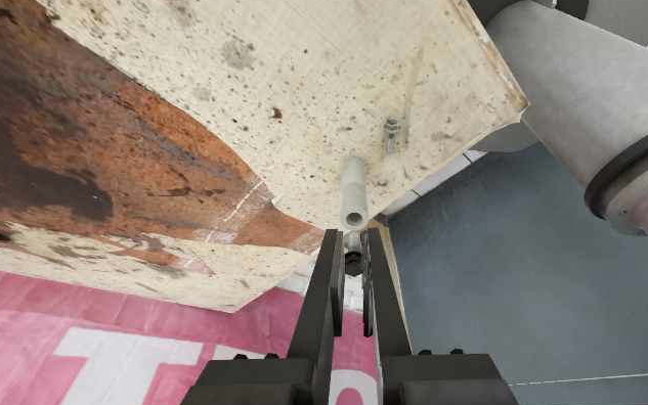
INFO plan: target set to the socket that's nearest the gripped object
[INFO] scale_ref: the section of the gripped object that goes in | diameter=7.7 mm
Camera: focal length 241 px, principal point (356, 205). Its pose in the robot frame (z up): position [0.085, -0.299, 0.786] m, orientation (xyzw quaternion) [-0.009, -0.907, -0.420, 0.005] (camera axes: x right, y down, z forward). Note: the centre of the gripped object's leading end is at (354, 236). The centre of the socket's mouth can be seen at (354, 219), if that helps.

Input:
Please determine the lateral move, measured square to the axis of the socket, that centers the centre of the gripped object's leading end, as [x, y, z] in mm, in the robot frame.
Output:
[-0.3, 2.8, 0.9]

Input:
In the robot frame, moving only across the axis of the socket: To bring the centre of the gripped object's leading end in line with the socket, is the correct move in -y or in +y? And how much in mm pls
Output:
+y, 2.8 mm

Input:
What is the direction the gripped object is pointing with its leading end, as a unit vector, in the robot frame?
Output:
[-0.01, 0.46, -0.89]

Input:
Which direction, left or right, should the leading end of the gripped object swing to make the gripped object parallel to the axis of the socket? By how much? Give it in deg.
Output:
Left, 1°

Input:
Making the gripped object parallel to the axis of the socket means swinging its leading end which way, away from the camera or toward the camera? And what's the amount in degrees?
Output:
Toward, 10°
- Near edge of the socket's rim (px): (354, 212)
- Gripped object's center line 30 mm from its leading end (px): (353, 261)
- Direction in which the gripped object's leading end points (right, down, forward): [0.00, -0.38, 0.93]
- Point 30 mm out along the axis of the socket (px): (354, 244)
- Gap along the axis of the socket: 25.1 mm
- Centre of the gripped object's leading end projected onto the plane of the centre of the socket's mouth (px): (354, 216)
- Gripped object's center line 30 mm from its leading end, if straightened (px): (354, 268)
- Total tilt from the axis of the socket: 10°
